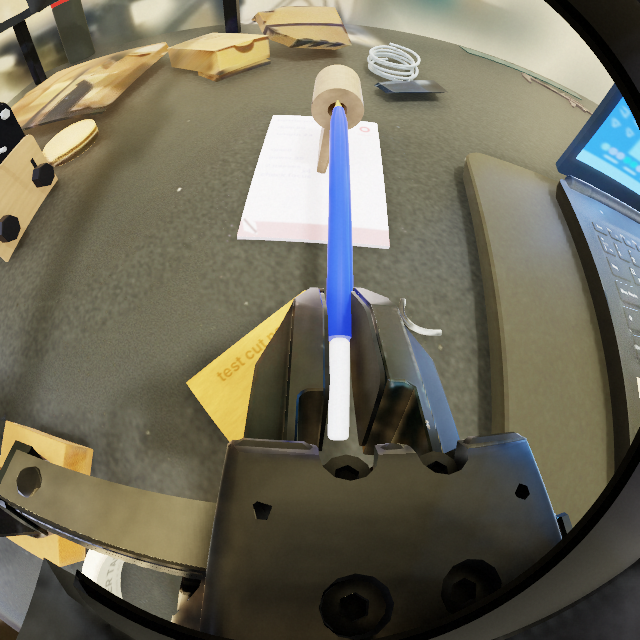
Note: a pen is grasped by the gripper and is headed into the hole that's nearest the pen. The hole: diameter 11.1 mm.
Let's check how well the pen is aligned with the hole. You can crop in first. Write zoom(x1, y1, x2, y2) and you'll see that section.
zoom(280, 50, 380, 150)
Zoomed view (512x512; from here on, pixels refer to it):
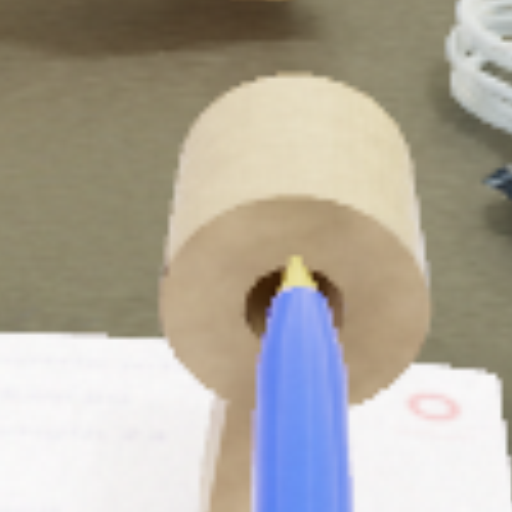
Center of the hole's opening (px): (294,310)
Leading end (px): (296,259)
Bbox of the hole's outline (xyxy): [244, 267, 346, 352]
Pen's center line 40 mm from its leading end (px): (300,481)
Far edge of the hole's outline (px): (294,352)
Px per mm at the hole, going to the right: 9.3
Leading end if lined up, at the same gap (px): (294,311)
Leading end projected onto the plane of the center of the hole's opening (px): (296,258)
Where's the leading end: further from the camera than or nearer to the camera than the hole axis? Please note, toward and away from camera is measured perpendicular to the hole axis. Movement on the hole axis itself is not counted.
Nearer
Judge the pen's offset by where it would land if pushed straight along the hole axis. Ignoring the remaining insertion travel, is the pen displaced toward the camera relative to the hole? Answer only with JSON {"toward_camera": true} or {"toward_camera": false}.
{"toward_camera": true}
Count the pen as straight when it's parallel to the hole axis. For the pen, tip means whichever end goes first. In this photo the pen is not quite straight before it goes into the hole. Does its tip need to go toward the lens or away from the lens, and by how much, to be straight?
Away from the lens, 6°
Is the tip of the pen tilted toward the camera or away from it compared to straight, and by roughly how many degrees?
Toward the camera, 6°
